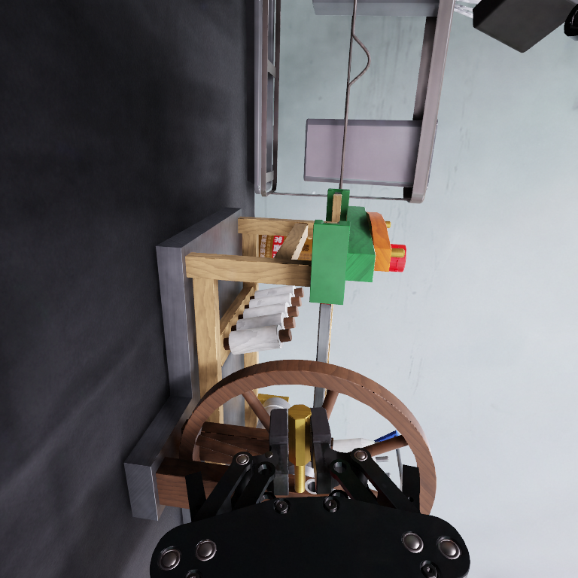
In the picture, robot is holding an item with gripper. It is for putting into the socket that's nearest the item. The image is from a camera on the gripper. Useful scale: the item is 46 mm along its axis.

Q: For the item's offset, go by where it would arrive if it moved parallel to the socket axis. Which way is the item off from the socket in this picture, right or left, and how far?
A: Left, 6.7 mm

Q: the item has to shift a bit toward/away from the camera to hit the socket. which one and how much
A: away, 3.9 mm

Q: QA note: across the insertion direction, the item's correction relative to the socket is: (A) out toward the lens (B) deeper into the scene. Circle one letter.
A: B

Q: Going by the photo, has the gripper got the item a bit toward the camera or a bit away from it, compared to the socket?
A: A bit toward the camera, 3.9 mm.
